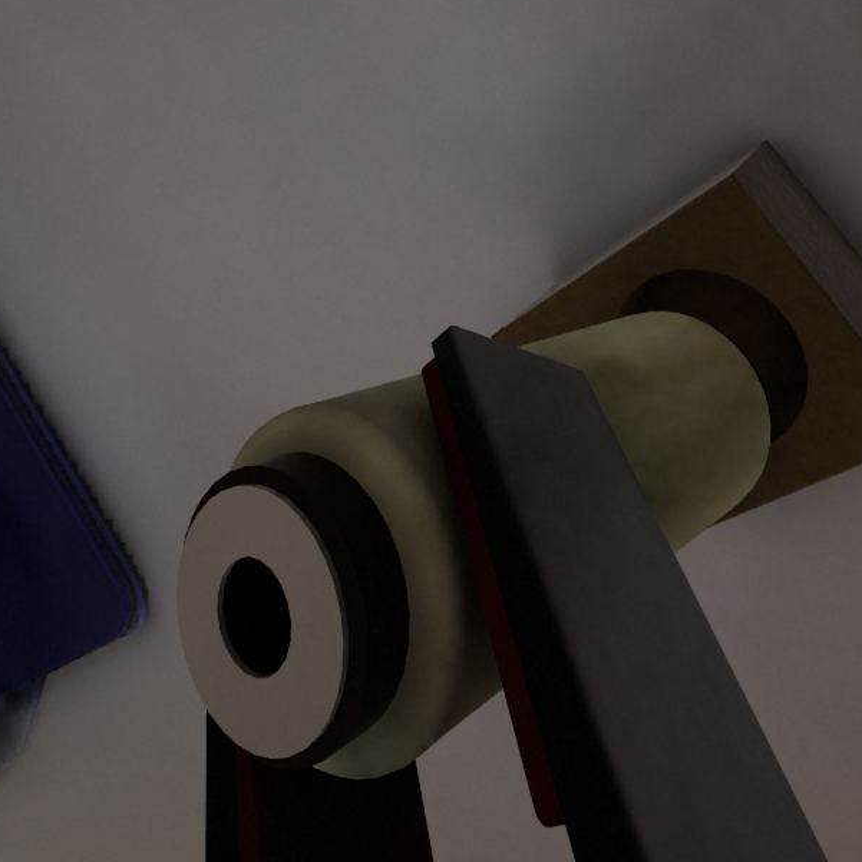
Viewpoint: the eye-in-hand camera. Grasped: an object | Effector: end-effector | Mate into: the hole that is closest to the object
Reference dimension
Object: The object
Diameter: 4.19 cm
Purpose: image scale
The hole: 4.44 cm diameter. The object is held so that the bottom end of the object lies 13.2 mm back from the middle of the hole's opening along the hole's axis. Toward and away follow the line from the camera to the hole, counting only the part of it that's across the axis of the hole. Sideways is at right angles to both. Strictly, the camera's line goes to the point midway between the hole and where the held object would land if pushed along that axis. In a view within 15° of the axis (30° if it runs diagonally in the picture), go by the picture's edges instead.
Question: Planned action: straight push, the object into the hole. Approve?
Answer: Not yet. Swing the object's tail end 11 deg to the right and 12 deg away from the viewer, pivoting on its leading end. Shift the object 5.6 mm toward the viewer. Then slide it straight in.
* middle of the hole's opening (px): (704,361)
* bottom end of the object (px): (679,406)
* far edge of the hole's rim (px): (662,431)
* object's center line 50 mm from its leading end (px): (575,456)
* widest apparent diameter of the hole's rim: 208 px
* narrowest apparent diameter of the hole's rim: 168 px
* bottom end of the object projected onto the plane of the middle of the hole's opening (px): (694,380)
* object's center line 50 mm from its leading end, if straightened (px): (597,544)
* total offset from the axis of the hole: 5.6 mm
